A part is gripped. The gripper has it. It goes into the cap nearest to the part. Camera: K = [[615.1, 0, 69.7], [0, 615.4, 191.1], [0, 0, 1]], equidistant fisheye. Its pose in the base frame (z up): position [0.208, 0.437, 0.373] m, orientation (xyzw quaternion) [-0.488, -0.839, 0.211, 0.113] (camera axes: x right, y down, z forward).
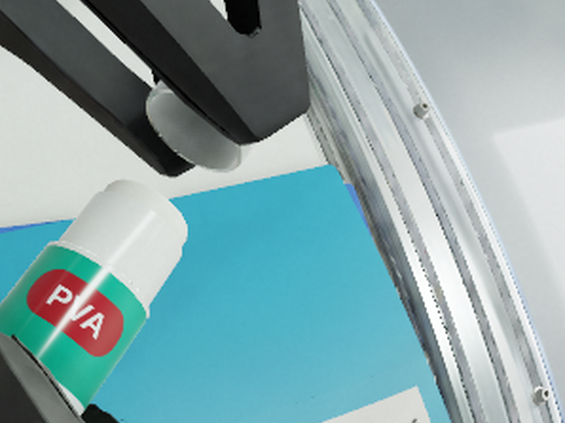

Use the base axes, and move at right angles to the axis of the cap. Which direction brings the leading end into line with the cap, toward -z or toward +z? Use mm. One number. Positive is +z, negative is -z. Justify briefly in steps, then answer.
Move to the right ≈ -2.3 mm, along [0.14, 0.97, -0.21]
Move away from the viewer ≈ -3.4 mm, along [-0.07, -0.20, -0.98]
z: -2.3 × -0.21 + -3.4 × -0.98 = 3.8 mm
So: 3.8
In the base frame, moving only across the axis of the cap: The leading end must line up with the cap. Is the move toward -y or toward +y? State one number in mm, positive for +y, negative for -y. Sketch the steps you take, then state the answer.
Move to the right ≈ -2.3 mm, along [0.14, 0.97, -0.21]
Move away from the viewer ≈ -3.4 mm, along [-0.07, -0.20, -0.98]
y: -2.3 × 0.97 + -3.4 × -0.2 = -1.6 mm
So: -1.6
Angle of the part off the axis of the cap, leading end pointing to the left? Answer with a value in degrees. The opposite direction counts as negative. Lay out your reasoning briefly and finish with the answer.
Leading end at [148, 210]
20 mm back along its center line: [79, 305]
If it were straight, that would be at [73, 304]
The difference has a component of 5.6 px to the right
At about 6.49 px/mm, that's 5.6 / 6.49 = 0.9 mm
Its rear end leans asin(0.9 / 20) = 3° that way, so its leading end points to the left
So: 3
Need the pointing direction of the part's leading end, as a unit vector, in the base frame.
[-1.00, 0.09, -0.03]
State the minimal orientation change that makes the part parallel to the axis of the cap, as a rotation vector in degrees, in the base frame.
[0, 4, -3]
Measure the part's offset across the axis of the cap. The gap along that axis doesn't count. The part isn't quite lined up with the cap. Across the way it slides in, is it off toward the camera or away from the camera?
away
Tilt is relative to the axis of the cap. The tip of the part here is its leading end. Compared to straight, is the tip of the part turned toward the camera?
No
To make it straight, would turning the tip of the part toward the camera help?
Yes
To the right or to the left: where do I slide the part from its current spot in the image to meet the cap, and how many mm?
To the left, 2.3 mm
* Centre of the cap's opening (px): [192, 132]
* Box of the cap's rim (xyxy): [150, 93, 237, 169]
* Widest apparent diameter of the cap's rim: 105 px
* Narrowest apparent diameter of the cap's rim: 52 px
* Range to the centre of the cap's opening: 10.5 cm
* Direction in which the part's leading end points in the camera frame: [0.57, -0.71, 0.40]
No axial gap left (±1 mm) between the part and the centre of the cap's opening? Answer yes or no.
No
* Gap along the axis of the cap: 14.8 mm
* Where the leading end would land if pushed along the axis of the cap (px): [196, 148]
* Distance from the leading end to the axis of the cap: 4.1 mm
